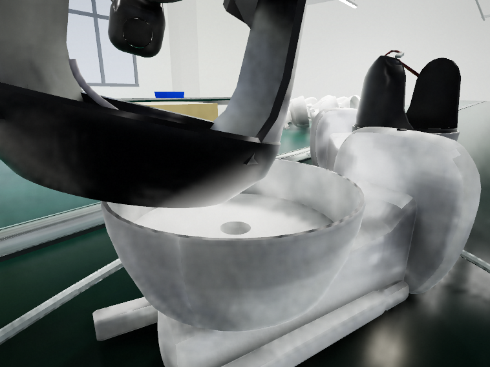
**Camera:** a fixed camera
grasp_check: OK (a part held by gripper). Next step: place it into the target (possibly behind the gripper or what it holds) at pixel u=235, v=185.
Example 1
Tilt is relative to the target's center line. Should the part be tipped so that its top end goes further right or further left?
left
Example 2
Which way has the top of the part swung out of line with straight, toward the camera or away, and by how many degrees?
Away from the camera, 3°
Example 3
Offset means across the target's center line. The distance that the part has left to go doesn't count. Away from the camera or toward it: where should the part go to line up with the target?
Away from it
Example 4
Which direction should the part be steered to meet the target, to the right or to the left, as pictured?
It should be steered to the right.
